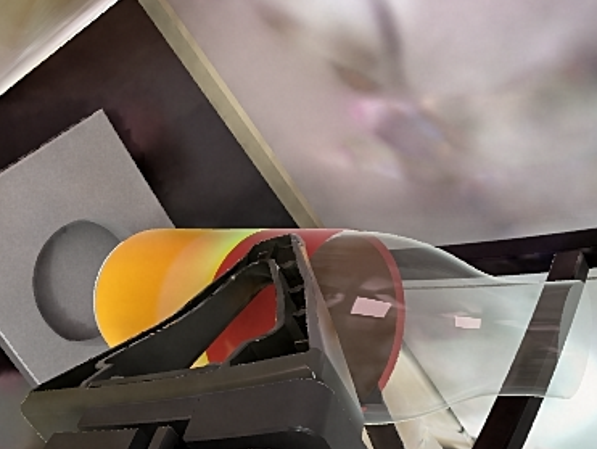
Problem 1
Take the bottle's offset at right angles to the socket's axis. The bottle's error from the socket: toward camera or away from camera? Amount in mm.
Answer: Away from camera, 8.9 mm.

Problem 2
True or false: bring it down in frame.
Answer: False

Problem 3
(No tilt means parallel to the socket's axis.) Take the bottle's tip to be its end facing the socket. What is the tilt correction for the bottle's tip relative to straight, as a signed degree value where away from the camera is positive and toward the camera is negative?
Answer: +7°

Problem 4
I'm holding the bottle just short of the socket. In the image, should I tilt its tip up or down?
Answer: Down

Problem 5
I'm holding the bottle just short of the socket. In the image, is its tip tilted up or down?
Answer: Up

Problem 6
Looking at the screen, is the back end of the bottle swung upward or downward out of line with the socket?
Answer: downward
